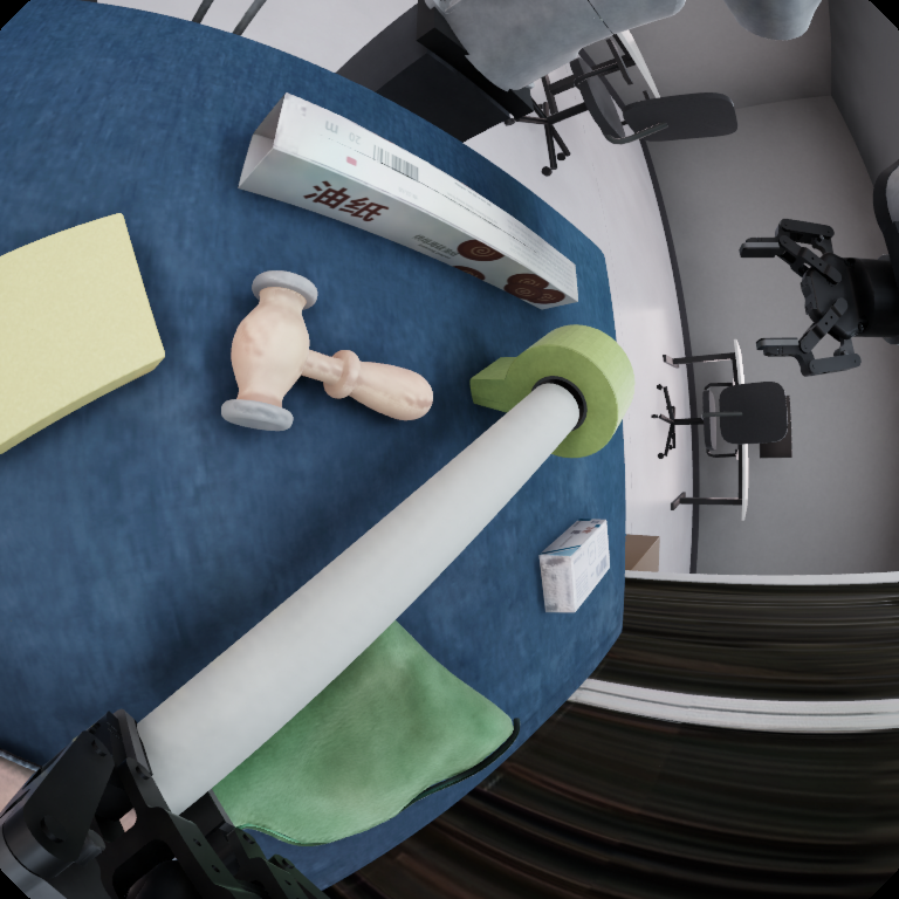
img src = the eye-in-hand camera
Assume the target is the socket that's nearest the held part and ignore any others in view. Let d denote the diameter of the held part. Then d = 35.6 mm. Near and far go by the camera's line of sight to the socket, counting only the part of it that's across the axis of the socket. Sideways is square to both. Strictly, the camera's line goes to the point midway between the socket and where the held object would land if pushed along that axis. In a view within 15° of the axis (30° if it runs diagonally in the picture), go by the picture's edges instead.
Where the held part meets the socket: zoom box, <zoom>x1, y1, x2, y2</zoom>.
<zoom>430, 300, 640, 510</zoom>
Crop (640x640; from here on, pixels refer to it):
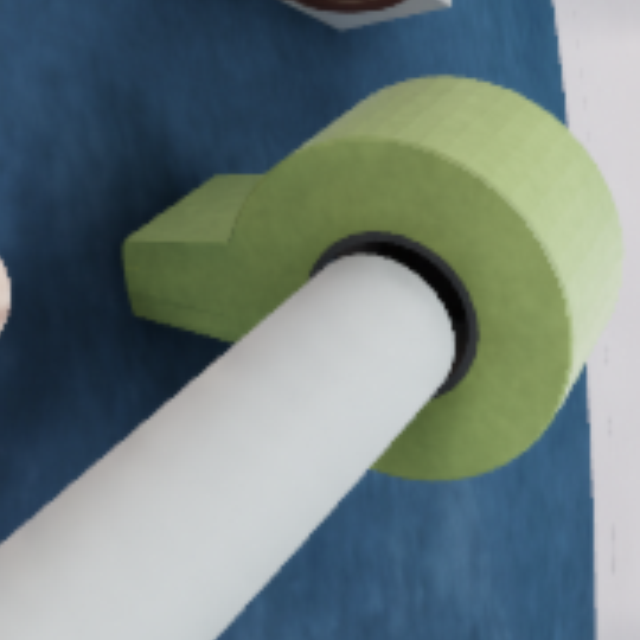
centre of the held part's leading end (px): x=379, y=330
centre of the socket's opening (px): x=390, y=319
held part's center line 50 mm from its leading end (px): x=262, y=445
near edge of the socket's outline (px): x=437, y=266
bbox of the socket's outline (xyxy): [315, 241, 468, 393]
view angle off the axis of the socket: 35.0°
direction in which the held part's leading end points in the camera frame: [0.61, -0.50, 0.61]
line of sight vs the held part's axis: 38.3°
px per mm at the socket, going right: 4.6
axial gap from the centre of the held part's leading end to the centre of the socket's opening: 5 mm
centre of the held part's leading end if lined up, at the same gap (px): x=382, y=328
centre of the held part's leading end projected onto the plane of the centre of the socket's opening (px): x=387, y=321

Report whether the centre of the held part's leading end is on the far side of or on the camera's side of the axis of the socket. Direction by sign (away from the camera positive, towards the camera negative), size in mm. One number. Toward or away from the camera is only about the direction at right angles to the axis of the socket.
+1

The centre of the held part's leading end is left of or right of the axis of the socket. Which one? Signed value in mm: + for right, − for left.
0

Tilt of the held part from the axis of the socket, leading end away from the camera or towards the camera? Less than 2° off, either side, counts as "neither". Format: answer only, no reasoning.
towards

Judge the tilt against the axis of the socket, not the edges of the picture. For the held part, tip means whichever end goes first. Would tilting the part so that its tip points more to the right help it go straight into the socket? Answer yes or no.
no

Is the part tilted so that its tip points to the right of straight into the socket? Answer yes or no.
yes
